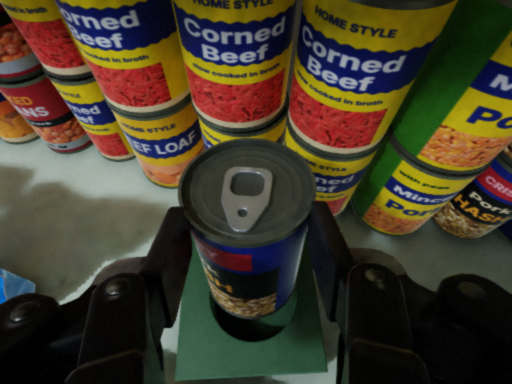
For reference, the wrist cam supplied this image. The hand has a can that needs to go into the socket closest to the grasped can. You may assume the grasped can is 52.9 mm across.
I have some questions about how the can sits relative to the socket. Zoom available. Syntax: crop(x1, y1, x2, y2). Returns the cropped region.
crop(140, 124, 400, 384)
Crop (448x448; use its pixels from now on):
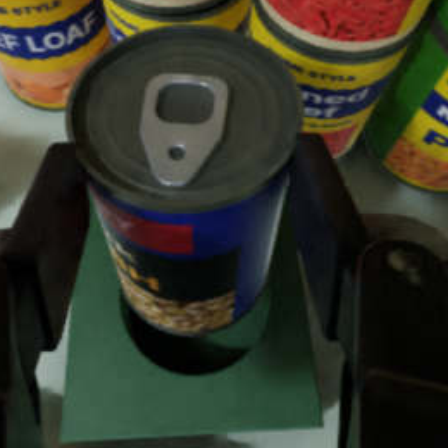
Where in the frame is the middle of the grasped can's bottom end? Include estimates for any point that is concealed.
(193, 257)
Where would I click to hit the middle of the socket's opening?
(194, 291)
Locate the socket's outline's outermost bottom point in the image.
(194, 375)
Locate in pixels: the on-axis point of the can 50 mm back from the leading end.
(189, 179)
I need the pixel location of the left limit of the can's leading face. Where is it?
(117, 257)
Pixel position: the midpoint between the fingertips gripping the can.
(188, 168)
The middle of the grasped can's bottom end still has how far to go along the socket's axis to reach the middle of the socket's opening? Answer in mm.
Hard to tell when looking along the axis: probably 9 to 30 mm. A look from the side would help.
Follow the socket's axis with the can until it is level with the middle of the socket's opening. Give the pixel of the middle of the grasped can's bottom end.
(194, 271)
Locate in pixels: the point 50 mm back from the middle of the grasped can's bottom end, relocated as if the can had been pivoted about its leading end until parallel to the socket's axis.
(189, 201)
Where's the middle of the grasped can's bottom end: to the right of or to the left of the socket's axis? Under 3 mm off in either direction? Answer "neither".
neither
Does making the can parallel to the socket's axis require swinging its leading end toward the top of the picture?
Yes
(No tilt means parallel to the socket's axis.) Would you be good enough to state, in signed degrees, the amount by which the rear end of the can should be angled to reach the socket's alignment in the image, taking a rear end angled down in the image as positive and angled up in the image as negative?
+8°
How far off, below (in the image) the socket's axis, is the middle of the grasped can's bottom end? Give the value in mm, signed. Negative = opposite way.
-7.4
